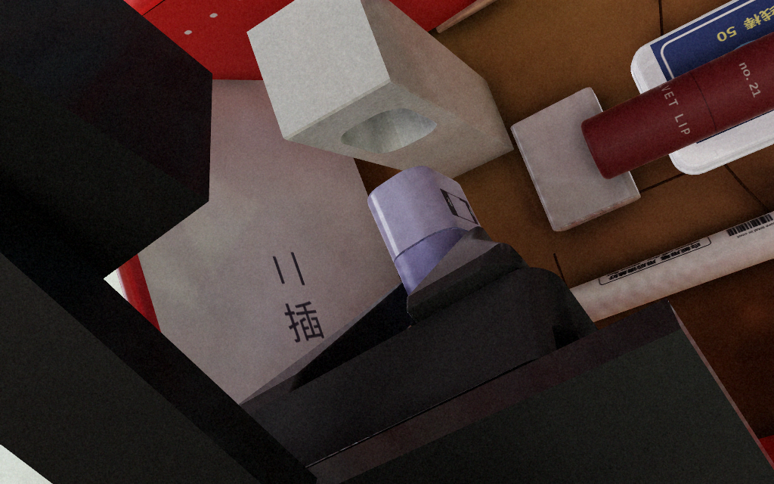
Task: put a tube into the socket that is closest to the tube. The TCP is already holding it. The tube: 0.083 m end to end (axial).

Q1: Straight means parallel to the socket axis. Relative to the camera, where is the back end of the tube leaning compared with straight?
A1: Toward the camera

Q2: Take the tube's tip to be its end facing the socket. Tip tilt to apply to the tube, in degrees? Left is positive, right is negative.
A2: -4°

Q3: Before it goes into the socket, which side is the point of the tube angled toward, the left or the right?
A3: It's angled toward the left.
